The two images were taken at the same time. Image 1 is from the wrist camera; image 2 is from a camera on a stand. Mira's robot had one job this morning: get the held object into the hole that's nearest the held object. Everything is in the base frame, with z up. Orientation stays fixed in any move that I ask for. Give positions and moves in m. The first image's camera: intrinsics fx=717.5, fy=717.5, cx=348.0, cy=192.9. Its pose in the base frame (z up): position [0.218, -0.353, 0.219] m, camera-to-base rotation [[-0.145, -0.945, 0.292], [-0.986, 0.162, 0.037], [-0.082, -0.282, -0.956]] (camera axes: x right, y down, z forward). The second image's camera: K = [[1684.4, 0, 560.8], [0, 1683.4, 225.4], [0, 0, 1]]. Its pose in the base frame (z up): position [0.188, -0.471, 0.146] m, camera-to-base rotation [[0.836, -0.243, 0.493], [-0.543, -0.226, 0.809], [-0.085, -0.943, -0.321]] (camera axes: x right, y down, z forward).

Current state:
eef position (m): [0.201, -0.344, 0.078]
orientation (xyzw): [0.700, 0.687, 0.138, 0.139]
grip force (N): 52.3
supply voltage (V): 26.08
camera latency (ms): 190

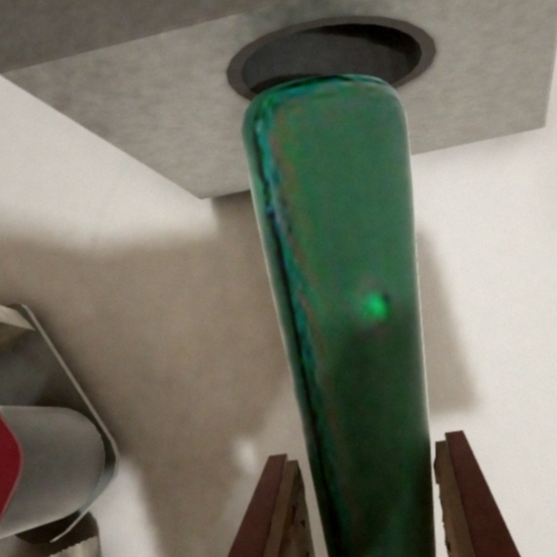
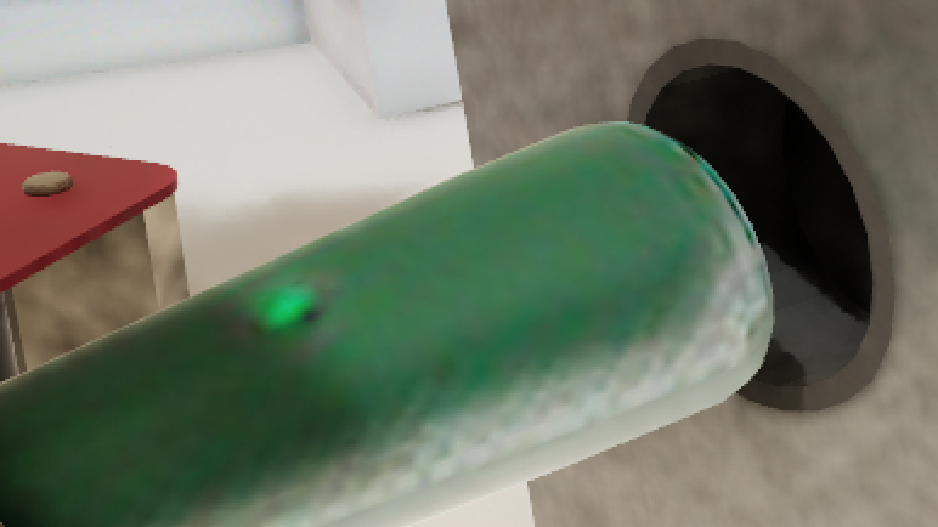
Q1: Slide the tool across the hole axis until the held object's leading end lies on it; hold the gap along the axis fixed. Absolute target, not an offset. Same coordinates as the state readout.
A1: [0.201, -0.347, 0.080]
